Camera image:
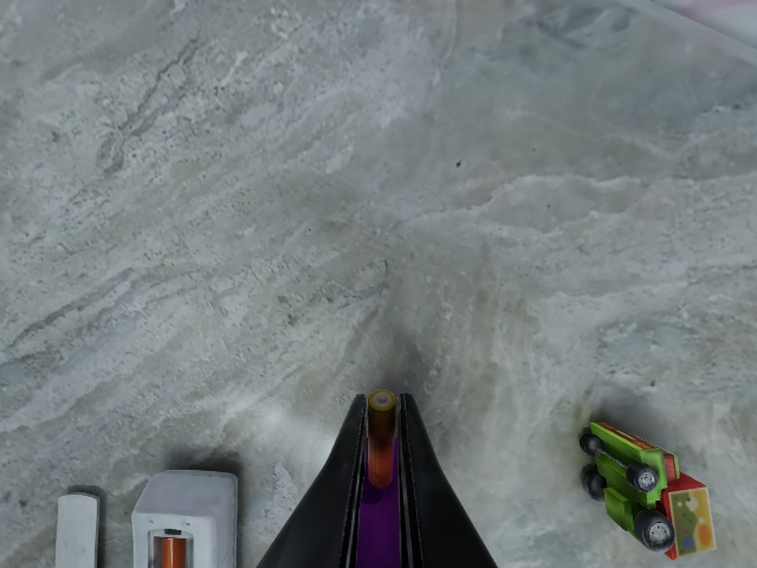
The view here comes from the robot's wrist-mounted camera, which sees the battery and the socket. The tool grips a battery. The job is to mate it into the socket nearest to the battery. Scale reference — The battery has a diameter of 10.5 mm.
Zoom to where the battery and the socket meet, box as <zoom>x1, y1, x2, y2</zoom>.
<zoom>310, 380, 470, 540</zoom>
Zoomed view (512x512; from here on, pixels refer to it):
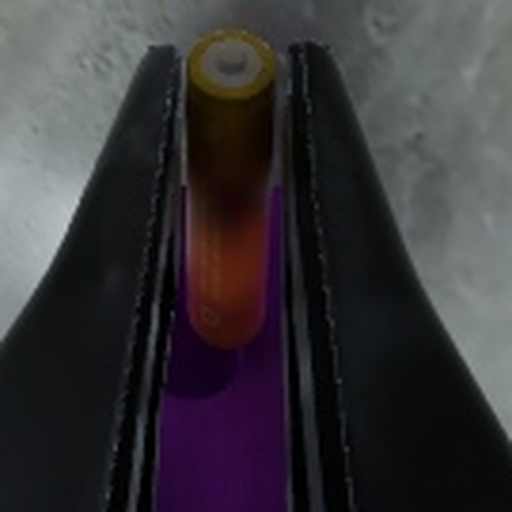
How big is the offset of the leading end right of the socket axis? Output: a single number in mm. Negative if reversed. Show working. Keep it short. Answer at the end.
Leading end at (226, 309), socket at (194, 344)
Gap along the axis ≈ 2.3 mm
Pushed straight in, it lands at (226, 322)
Its miss has a component of 31.3 px right
Scale that way ≈ 7.51 px/mm
Offset = 31.3 / 7.51 = 4.2 mm
So: 4.2
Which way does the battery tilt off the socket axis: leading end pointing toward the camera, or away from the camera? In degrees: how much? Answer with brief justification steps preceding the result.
If it were straight, the battery would be seen about 38° from end-on
It's seen about 31° from end-on
Its rear end leans 38 - 31 = 7° toward the camera, so its leading end points away from the camera
So: Away, 7°
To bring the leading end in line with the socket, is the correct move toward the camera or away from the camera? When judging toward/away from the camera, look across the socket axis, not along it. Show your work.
Leading end at (226, 309), socket at (194, 344)
Gap along the axis ≈ 2.3 mm
Pushed straight in, it lands at (226, 322)
Its miss has a component of 23.3 px away from the camera
Scale that way ≈ 7.76 px/mm
Offset = 23.3 / 7.76 = 3.0 mm
So: Toward
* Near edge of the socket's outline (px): (191, 400)
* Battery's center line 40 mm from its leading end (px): (231, 81)
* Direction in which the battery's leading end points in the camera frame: [-0.01, 0.94, 0.35]
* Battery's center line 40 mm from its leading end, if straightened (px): (234, 52)
